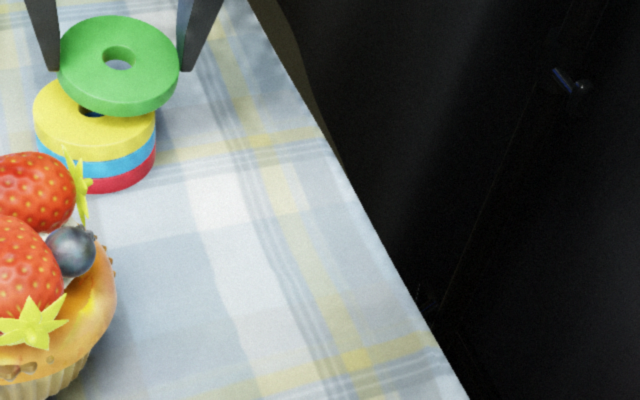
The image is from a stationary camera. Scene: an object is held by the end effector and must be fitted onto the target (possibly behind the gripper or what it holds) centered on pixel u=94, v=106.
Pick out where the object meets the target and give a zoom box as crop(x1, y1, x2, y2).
crop(0, 0, 300, 300)
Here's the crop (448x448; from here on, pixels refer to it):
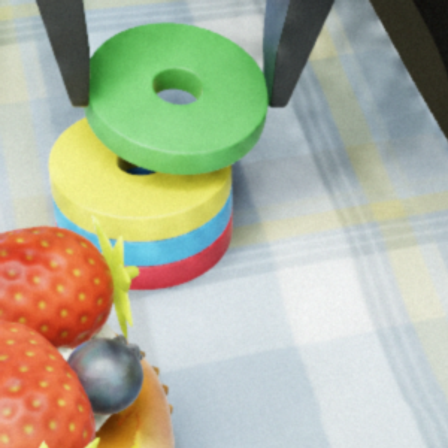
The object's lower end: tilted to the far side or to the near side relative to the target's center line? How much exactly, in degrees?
Far side, 9°
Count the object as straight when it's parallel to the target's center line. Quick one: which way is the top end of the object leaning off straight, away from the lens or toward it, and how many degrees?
Toward the lens, 9°
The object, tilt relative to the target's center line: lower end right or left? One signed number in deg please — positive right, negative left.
-6
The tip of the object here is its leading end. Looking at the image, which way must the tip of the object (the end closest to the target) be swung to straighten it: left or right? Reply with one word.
right
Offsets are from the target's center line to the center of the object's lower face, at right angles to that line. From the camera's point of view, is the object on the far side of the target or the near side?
The far side
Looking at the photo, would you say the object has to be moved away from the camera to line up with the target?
No
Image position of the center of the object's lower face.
(175,108)
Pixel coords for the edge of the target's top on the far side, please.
(139,103)
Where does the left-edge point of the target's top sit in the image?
(47,161)
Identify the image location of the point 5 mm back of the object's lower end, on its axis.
(177,93)
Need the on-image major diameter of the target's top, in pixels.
184 px
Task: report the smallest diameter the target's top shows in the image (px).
114 px
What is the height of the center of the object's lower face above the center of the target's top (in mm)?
10.1 mm
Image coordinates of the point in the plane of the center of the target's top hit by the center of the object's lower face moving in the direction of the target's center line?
(176,140)
